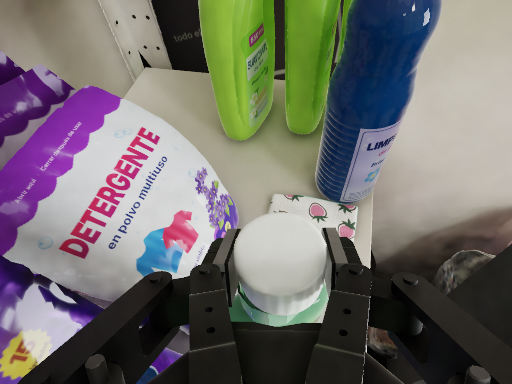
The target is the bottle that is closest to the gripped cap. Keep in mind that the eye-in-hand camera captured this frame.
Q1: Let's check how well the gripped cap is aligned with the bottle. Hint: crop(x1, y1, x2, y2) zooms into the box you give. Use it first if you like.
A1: crop(170, 170, 320, 320)
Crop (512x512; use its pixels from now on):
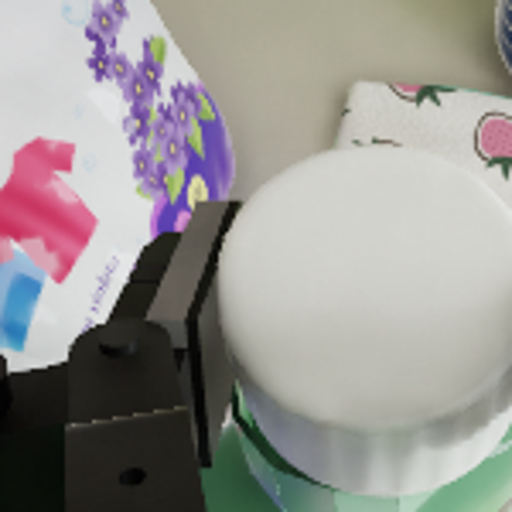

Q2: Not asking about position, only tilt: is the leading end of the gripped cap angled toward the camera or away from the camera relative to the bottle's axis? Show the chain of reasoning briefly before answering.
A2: Leading end at [381, 358]
30 mm back along its center line: [376, 285]
If it were straight, that would be at [380, 275]
The difference has a component of 9.8 px toward the camera
At about 7.0 px/mm, that's 9.8 / 7.0 = 1.4 mm
Its upper end leans asin(1.4 / 30) = 3° that way, so its leading end points away from the camera
Answer: Away

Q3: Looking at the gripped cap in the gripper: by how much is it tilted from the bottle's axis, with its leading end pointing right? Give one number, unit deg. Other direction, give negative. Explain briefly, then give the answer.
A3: Leading end at [381, 358]
30 mm back along its center line: [376, 285]
If it were straight, that would be at [380, 275]
The difference has a component of 4.6 px left
At about 7.59 px/mm, that's 4.6 / 7.59 = 0.6 mm
Its upper end leans asin(0.6 / 30) = 1° that way, so its leading end points right
Answer: 1

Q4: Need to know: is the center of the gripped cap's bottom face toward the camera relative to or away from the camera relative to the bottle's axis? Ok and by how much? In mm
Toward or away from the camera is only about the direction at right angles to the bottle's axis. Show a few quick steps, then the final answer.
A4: Leading end at [381, 358], bottle at [342, 366]
Gap along the axis ≈ 3.2 mm
Pushed straight on, it lands at [381, 366]
Its miss has a component of 1.0 px toward the camera
Scale that way ≈ 6.18 px/mm
Offset = 1.0 / 6.18 = 0.2 mm
Answer: Toward, 0.2 mm

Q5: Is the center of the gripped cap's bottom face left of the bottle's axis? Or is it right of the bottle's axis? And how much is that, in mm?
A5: Right, 6.1 mm

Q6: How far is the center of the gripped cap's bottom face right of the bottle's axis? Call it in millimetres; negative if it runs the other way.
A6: 6.1

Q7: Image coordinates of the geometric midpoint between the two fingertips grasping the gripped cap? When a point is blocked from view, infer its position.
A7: [379, 269]

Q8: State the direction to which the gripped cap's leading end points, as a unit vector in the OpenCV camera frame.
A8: [0.09, 0.54, 0.84]

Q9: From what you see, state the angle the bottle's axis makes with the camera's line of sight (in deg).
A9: 21°

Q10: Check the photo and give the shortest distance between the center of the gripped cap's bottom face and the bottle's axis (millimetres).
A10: 6.1 mm
